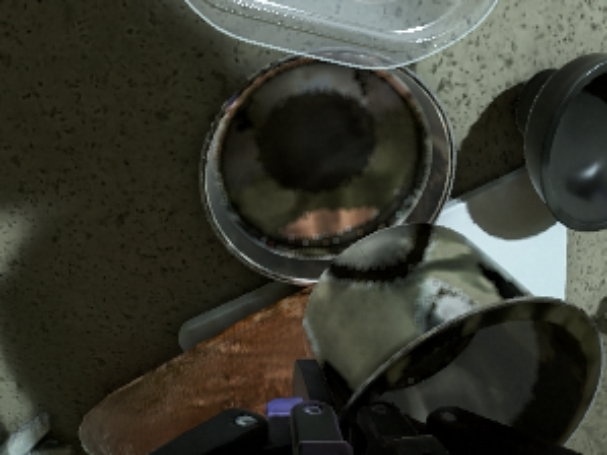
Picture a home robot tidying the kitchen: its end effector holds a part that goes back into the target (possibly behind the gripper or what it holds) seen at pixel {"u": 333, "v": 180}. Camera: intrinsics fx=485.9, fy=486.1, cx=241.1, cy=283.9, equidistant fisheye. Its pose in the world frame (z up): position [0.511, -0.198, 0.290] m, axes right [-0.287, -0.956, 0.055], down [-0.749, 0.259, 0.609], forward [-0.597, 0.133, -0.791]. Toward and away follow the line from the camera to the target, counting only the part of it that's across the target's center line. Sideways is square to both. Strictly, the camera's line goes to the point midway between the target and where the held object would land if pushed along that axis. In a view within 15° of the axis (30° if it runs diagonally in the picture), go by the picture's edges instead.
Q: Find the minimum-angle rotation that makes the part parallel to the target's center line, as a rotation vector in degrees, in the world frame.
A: [-3, -8, 0]
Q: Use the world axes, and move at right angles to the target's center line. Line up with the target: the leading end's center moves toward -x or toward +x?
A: +x
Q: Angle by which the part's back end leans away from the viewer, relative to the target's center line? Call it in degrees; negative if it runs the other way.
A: -7
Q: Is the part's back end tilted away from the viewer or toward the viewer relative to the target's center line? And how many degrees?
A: Toward, 7 degrees
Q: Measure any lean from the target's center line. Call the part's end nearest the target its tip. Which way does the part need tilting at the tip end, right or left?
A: Right
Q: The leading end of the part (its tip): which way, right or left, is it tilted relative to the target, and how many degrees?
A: Left, 5°
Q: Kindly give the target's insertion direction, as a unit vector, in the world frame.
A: [0.00, 0.00, -1.00]
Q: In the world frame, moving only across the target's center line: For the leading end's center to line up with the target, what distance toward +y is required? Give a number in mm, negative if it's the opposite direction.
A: 9
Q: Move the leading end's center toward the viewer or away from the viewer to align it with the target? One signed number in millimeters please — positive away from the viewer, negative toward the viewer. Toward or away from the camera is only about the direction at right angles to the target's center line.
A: -35
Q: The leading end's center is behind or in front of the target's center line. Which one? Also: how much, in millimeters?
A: Behind, 35 mm
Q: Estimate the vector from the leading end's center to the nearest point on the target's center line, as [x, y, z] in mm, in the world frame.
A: [33.8, 9.0, 0.0]
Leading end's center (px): [399, 313]
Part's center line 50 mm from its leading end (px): [445, 388]
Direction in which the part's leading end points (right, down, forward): [-0.07, -0.48, 0.88]
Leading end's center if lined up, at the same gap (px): [371, 257]
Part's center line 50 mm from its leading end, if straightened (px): [437, 403]
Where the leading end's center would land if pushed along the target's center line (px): [360, 229]
